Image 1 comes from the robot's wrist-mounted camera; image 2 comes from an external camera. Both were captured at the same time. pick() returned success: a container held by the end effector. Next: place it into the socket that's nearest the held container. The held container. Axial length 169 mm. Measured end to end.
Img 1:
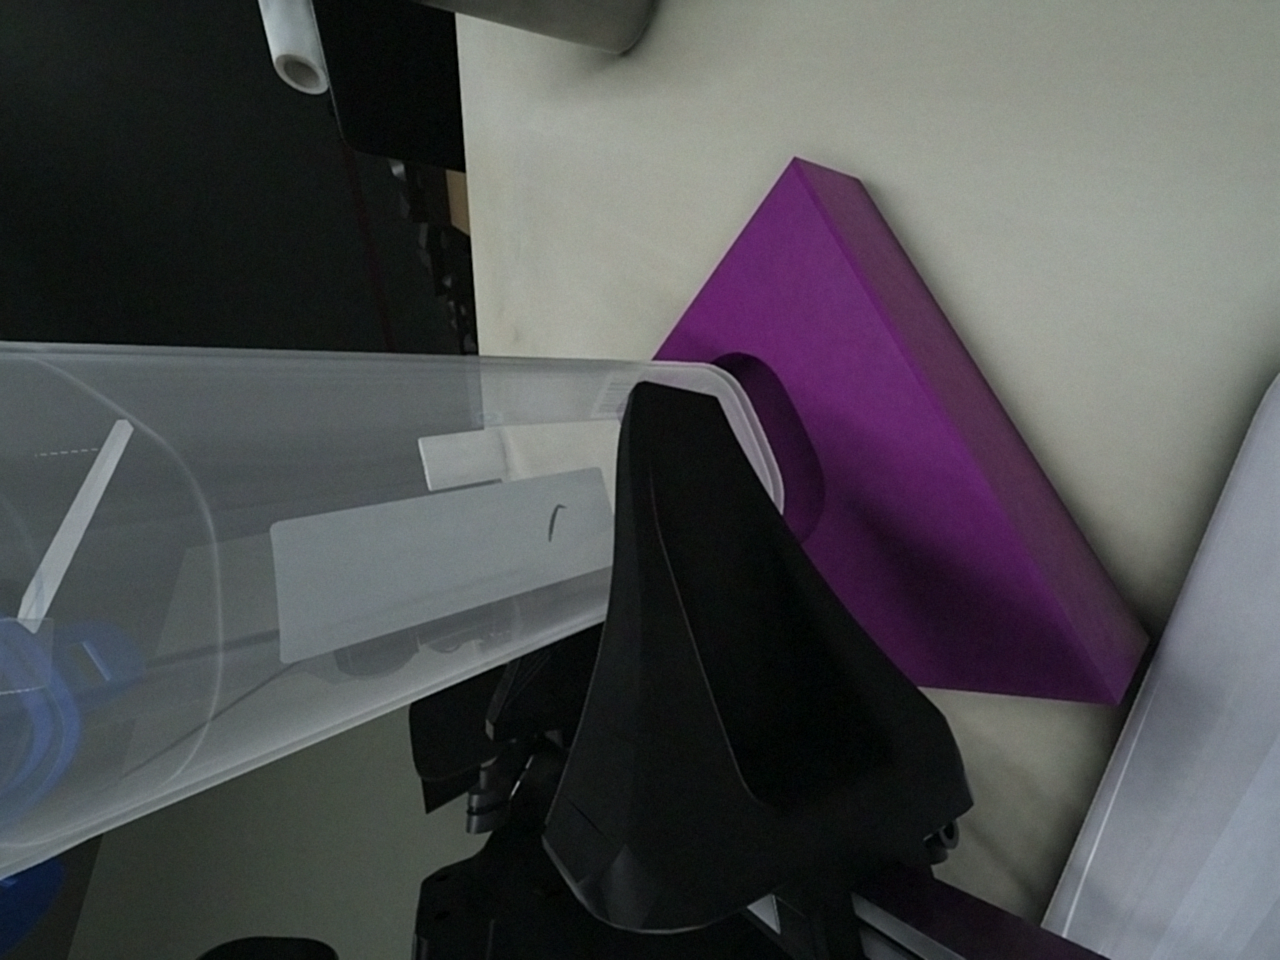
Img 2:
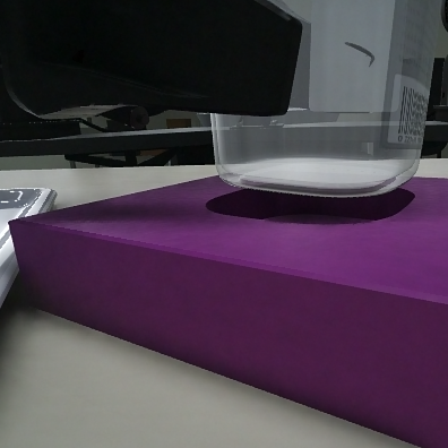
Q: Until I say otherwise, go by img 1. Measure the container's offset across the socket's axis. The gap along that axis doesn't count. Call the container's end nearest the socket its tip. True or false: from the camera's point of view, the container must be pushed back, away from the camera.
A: False

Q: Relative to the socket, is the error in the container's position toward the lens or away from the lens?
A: Away from the lens

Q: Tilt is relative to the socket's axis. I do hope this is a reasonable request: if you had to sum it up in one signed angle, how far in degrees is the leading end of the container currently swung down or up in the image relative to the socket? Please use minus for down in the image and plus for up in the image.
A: -2°
